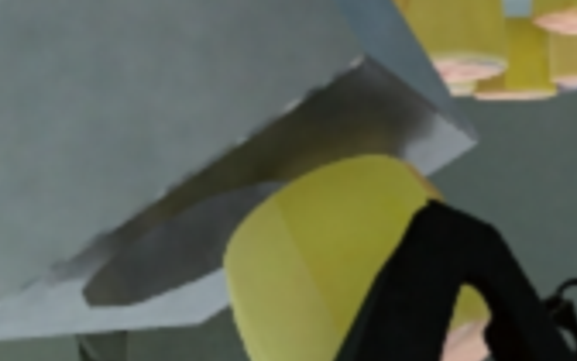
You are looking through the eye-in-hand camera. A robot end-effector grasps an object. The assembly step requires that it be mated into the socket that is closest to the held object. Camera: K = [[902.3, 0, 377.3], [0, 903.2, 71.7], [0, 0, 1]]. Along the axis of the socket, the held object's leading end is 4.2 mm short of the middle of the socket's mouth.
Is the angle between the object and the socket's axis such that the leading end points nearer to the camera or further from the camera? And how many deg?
8° further
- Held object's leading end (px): (316, 210)
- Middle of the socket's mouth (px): (197, 246)
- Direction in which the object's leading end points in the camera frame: [-0.45, -0.76, 0.48]
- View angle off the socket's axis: 74°
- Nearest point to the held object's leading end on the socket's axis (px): (207, 269)
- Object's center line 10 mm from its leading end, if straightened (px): (344, 263)
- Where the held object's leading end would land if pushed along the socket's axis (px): (305, 188)
